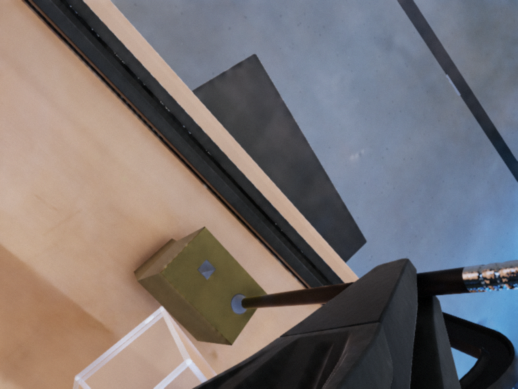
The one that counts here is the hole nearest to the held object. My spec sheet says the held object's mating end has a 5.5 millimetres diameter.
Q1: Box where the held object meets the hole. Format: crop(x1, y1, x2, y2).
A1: crop(190, 270, 290, 370)
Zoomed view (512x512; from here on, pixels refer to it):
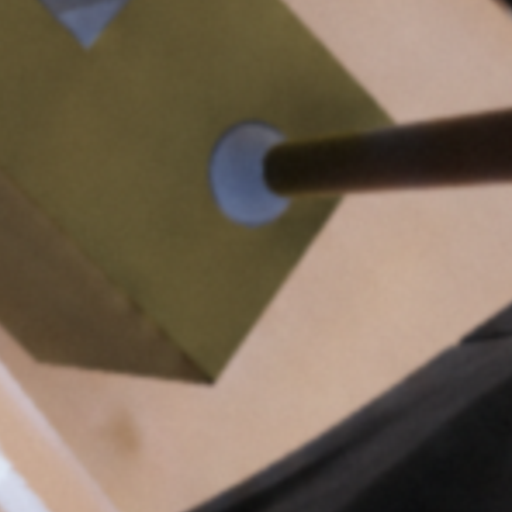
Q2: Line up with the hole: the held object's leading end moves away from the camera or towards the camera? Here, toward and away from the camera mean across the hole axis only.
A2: away
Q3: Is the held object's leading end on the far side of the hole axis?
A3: no
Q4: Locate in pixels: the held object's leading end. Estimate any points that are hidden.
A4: [278, 170]
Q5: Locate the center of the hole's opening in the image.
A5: [253, 173]
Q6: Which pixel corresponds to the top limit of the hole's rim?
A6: [251, 124]
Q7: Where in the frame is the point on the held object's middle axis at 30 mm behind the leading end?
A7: [472, 149]
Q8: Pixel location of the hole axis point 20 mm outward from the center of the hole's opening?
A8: [365, 165]
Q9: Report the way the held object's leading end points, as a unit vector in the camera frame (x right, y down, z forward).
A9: [-0.53, 0.30, 0.79]
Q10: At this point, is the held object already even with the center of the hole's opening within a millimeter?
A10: no
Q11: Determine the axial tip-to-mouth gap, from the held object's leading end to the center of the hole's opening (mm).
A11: 7.8 mm
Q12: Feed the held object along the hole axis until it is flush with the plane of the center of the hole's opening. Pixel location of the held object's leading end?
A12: [237, 173]
